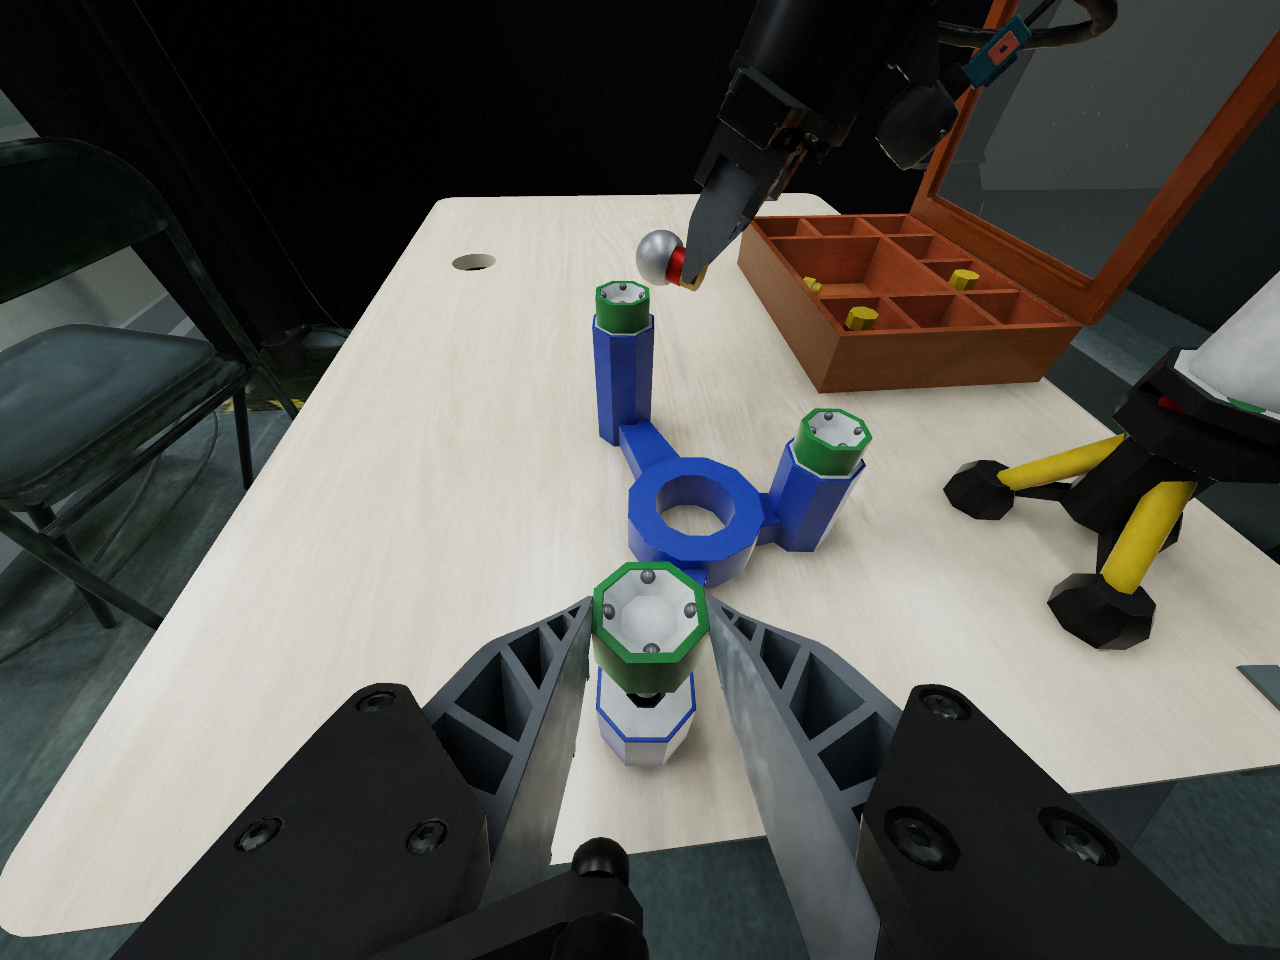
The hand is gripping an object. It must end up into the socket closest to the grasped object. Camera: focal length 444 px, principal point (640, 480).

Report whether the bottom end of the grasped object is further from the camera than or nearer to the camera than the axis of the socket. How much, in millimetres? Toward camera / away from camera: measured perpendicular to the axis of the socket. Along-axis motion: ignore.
Nearer, 5 mm
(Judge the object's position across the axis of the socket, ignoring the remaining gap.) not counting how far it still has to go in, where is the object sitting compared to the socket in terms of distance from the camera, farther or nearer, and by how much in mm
nearer, 5 mm
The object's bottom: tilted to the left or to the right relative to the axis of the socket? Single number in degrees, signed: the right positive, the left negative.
1
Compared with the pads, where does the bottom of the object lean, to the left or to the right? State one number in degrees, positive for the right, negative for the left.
0
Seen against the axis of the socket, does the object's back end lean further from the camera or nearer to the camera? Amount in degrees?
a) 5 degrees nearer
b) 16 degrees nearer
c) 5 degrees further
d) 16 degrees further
c
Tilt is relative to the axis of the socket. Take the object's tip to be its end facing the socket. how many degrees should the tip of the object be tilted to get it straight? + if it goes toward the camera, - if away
-5°
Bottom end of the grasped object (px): (646, 682)
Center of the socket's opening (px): (645, 687)
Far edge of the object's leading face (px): (647, 667)
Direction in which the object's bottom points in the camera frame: [-0.01, 0.74, 0.67]
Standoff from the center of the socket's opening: 19 mm
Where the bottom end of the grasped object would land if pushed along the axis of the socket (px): (644, 701)
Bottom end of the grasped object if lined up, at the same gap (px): (647, 667)
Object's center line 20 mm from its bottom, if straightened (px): (647, 659)
